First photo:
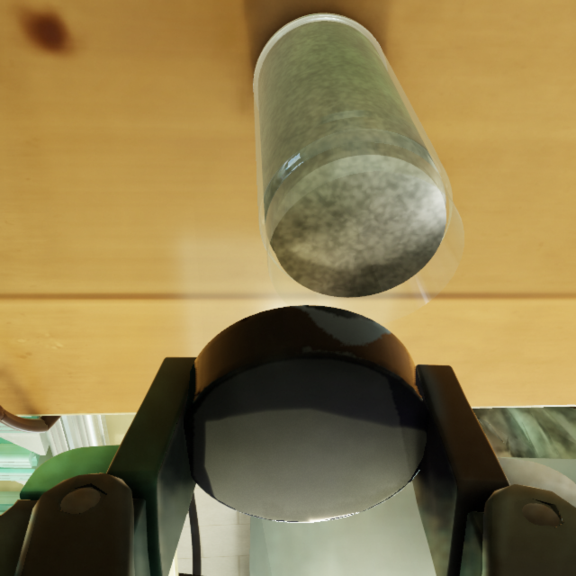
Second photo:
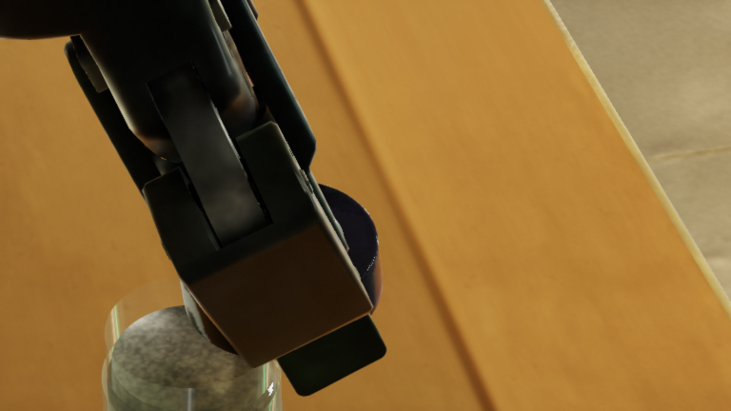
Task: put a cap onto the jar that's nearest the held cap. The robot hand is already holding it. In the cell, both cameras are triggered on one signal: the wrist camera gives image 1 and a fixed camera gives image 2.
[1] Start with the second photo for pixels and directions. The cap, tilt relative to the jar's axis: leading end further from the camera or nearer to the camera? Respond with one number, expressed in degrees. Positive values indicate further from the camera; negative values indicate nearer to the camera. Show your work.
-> If it were straight, the cap would be seen about 49° from end-on
It's seen about 46° from end-on
Its rear end leans 49 - 46 = 3° nearer to the camera, so its leading end points further from the camera
Answer: +3
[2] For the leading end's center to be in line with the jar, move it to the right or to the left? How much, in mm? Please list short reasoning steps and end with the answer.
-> Leading end at [283, 288], jar at [190, 356]
Gap along the axis ≈ 27.6 mm
Pushed straight on, it lands at [283, 379]
Its miss has a component of 92.4 px to the right
Scale that way ≈ 4.34 px/mm
Offset = 92.4 / 4.34 = 21.3 mm
Answer: left, 21.3 mm
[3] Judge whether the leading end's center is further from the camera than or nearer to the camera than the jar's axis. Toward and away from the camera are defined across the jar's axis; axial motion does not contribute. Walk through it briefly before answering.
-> The second photo: leading end at [283, 288], jar at [190, 356]
The first photo: leading end at [302, 396], jar at [359, 233]
Let g be the gap along the axis, d the offset away from the second photo's camera, and s the offset to the right in the second photo
s ≈ 21.3 mm
In the second photo it looks 14.4 mm out along the axis: 0.74 g + 0.67 d - 0.02 s = 14.4
In the first photo it looks -18.4 mm across the axis (right is positive): 0.85 d - 0.53 s = -18.4
Solving: g = 27.6 mm, d = -8.4 mm
Answer: nearer
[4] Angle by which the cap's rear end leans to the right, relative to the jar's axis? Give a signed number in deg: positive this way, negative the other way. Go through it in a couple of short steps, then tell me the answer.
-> Leading end at [283, 288]
10 mm back along its center line: [278, 256]
If it were straight, that would be at [283, 253]
The difference has a component of 4.8 px to the left
At about 4.55 px/mm, that's 4.8 / 4.55 = 1.1 mm
Its rear end leans asin(1.1 / 10) = 6° that way, so its leading end points to the right
Answer: -6
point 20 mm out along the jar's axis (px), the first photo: [375, 297]
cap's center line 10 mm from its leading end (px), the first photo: [305, 437]
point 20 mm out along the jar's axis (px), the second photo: [188, 291]
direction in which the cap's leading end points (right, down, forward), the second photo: [0.08, 0.73, 0.68]
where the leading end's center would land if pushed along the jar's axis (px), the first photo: [293, 300]
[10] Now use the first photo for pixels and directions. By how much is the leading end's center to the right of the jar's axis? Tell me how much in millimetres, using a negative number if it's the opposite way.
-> -16.7
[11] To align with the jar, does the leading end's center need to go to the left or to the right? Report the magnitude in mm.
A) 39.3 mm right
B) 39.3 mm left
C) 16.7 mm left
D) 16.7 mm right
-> D
